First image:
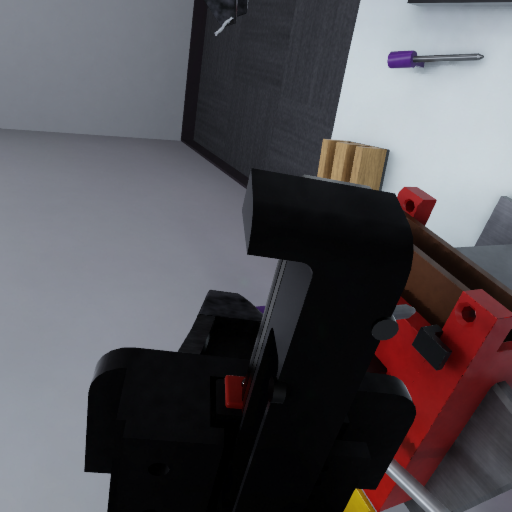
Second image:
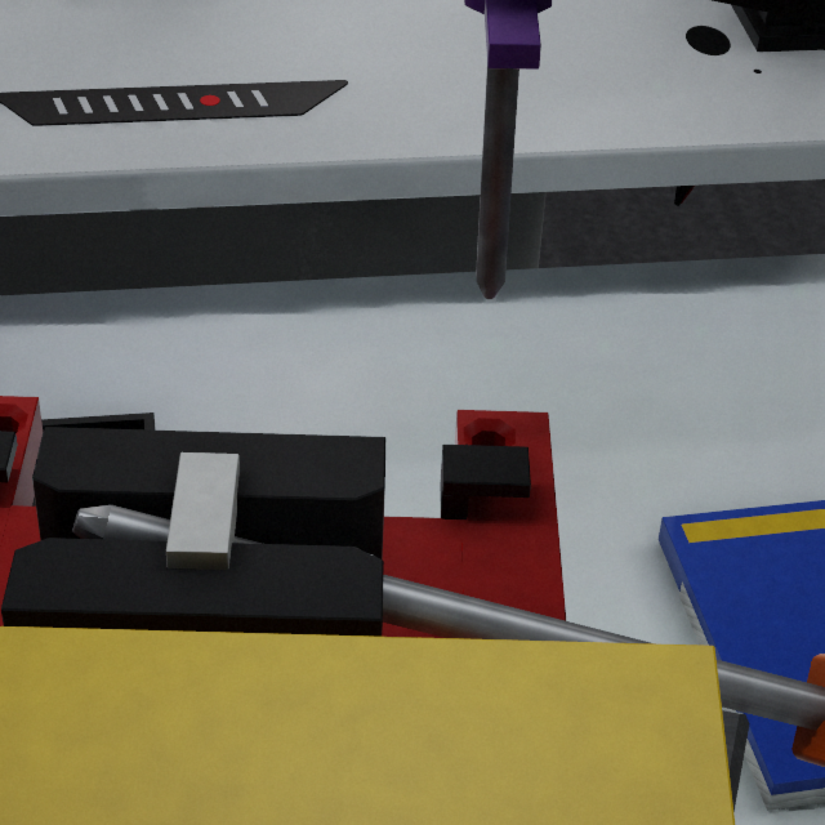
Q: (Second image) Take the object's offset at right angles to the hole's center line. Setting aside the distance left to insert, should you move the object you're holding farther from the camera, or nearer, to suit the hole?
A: Nearer
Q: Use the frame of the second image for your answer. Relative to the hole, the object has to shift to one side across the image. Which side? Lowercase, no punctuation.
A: right
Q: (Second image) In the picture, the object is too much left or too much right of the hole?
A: Too much left
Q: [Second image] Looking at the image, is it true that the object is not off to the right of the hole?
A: Yes
